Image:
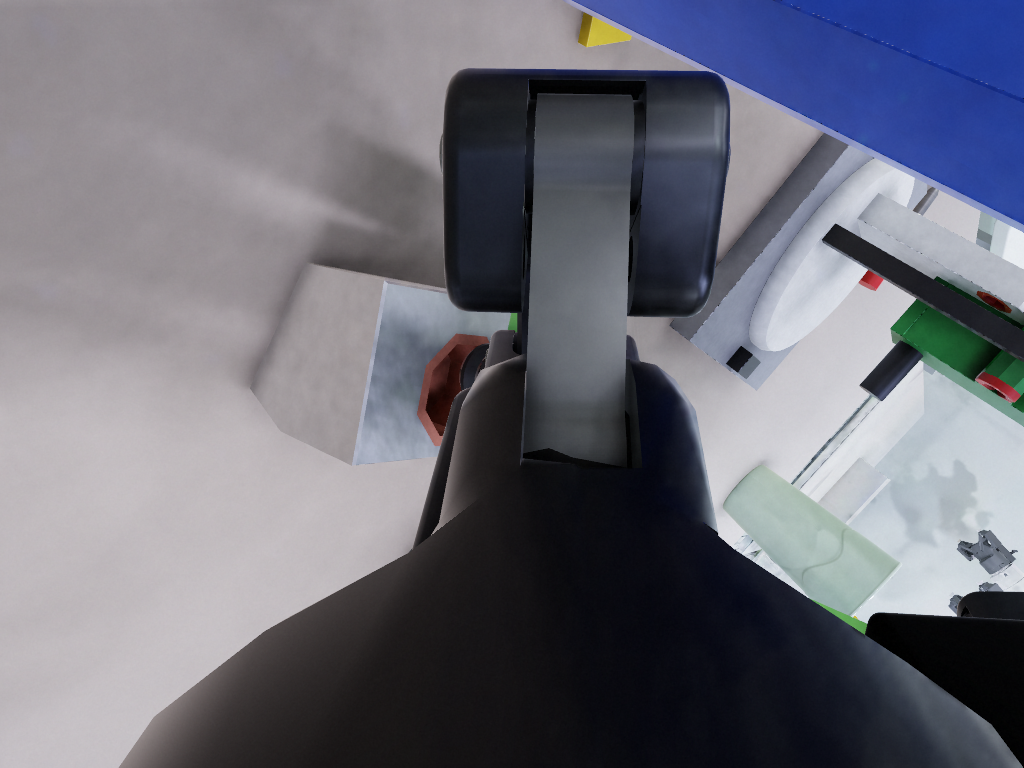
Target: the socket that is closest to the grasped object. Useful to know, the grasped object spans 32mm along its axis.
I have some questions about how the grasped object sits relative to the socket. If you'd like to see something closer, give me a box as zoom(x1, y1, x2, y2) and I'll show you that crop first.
zoom(360, 290, 570, 500)
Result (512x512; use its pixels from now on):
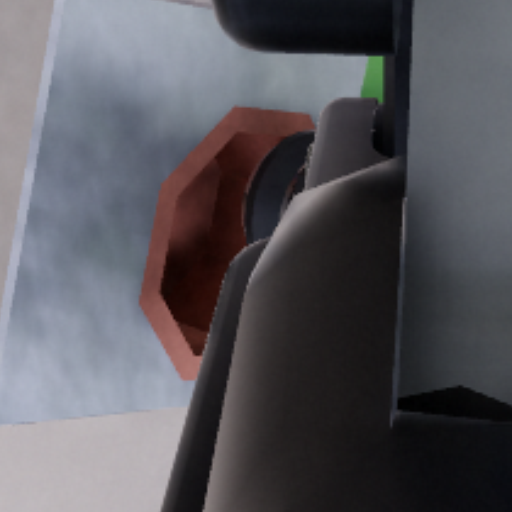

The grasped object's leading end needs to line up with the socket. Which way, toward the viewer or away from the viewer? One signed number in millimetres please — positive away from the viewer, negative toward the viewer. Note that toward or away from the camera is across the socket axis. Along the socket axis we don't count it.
-3.4

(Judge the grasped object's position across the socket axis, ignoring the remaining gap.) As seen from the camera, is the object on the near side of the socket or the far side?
far

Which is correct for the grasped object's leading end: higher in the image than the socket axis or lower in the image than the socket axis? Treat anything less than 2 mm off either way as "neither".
Higher

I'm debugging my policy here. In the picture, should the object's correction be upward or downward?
Downward

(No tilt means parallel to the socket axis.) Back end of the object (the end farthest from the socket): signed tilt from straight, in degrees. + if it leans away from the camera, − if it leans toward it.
-4°

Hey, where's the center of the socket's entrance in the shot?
(246, 245)

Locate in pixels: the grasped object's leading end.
(285, 199)

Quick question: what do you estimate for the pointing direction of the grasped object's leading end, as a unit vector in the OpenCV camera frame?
[-0.73, -0.23, 0.64]

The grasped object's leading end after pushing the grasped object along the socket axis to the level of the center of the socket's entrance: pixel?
(281, 198)
